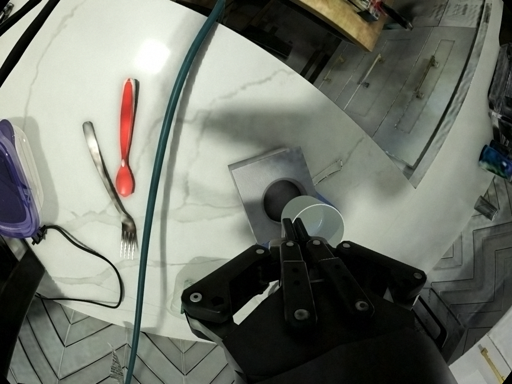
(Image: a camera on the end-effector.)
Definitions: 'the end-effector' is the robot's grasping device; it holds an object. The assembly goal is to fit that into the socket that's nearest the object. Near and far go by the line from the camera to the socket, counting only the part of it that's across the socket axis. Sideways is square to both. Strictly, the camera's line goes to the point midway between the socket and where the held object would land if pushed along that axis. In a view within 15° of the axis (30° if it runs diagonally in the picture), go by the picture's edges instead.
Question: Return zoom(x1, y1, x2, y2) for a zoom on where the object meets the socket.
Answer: zoom(230, 140, 360, 270)
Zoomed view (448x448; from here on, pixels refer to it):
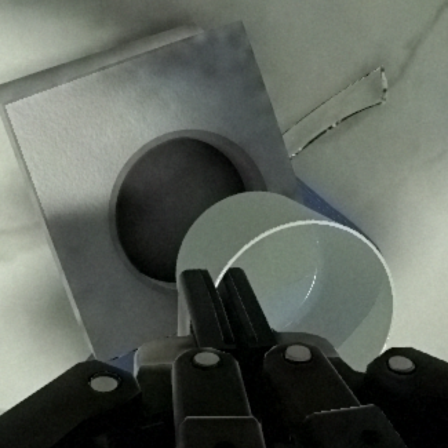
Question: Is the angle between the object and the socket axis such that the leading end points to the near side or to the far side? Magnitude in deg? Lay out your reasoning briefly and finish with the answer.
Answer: Leading end at (251, 266)
30 mm back along its center line: (281, 298)
If it were straight, that would be at (293, 284)
The difference has a component of 5.2 px to the near side
At about 3.54 px/mm, that's 5.2 / 3.54 = 1.5 mm
Its rear end leans asin(1.5 / 30) = 3° that way, so its leading end points to the far side
Final answer: far side, 3 degrees
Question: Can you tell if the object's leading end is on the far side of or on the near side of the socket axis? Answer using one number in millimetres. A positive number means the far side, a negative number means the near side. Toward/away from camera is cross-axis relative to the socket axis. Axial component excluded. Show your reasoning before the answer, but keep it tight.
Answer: Leading end at (251, 266), socket at (191, 214)
Gap along the axis ≈ 14.1 mm
Pushed straight in, it lands at (234, 260)
Its miss has a component of 56.6 px to the far side
Scale that way ≈ 3.1 px/mm
Offset = 56.6 / 3.1 = 18.3 mm
Final answer: +18.3
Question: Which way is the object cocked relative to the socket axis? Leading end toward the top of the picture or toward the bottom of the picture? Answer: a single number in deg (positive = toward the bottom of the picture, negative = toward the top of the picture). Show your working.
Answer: Leading end at (251, 266)
30 mm back along its center line: (281, 298)
If it were straight, that would be at (293, 284)
The difference has a component of 16.6 px toward the bottom of the picture
At about 3.99 px/mm, that's 16.6 / 3.99 = 4.2 mm
Its rear end leans asin(4.2 / 30) = 8° that way, so its leading end points toward the top of the picture
Final answer: -8
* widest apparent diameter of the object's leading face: 153 px
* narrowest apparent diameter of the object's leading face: 140 px
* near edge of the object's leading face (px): (182, 241)
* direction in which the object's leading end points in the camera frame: [-0.05, -0.15, 0.99]
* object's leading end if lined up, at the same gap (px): (205, 218)
